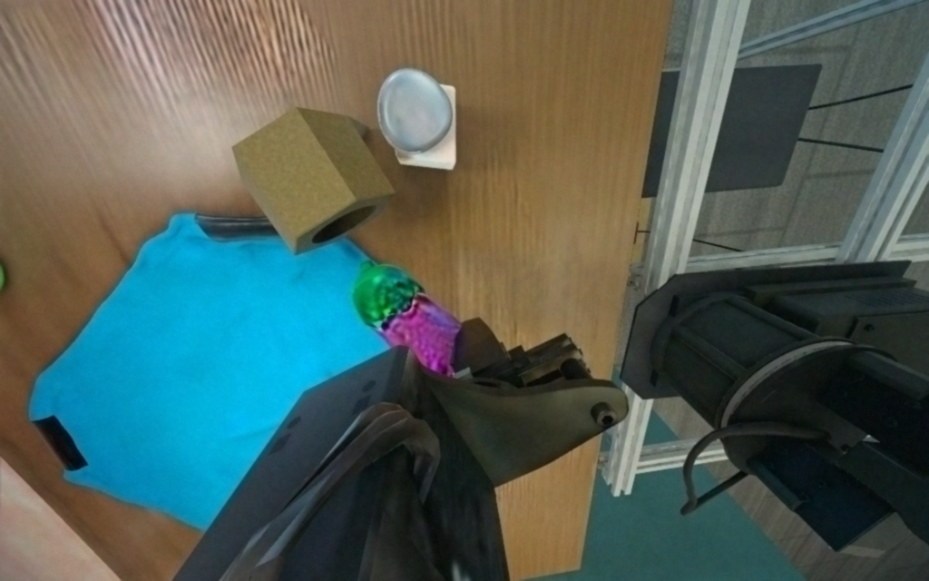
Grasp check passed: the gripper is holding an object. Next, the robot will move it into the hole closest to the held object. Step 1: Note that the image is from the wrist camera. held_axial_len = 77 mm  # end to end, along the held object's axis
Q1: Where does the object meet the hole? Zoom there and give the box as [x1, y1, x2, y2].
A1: [200, 100, 500, 400]
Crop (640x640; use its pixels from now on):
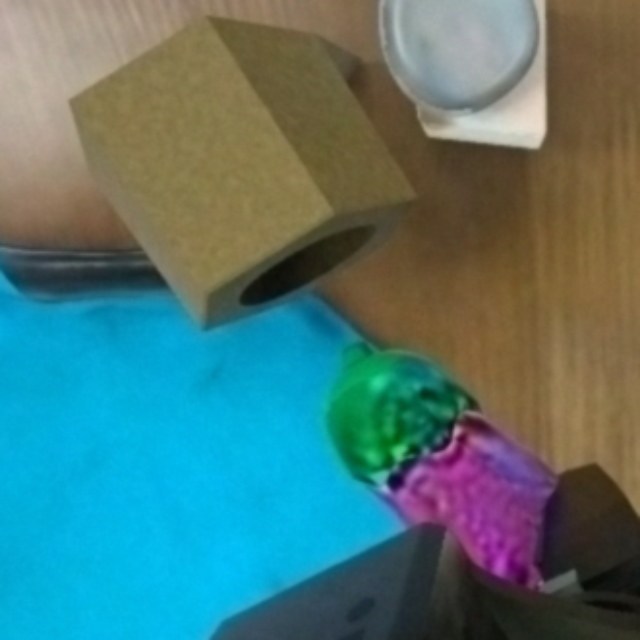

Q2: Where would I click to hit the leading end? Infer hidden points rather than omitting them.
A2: (349, 343)

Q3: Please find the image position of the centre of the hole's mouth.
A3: (310, 265)

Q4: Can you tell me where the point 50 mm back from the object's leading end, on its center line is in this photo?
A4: (491, 555)

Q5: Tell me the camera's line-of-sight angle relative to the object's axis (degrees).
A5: 85.2°

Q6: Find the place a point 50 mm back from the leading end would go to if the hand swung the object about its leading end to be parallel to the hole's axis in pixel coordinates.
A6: (492, 556)

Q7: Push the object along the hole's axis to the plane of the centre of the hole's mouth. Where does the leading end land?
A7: (296, 266)

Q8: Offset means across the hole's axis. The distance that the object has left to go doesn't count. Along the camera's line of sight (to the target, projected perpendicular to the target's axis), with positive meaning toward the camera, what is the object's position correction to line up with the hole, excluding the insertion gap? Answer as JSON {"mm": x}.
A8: {"mm": -5.3}

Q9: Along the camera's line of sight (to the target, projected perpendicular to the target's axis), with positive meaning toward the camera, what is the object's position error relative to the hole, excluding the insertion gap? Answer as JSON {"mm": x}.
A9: {"mm": 5.3}
